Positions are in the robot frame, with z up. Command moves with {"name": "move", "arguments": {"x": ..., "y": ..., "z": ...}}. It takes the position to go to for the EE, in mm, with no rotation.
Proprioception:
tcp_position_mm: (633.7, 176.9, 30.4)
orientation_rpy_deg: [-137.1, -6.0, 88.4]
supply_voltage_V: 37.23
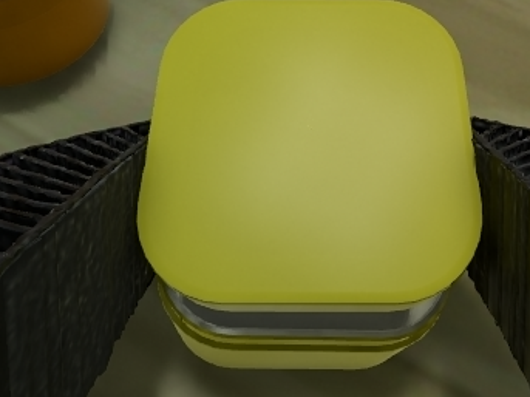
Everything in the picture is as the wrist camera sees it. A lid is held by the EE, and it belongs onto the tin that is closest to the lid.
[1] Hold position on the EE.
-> {"name": "move", "arguments": {"x": 633.7, "y": 176.9, "z": 30.4}}
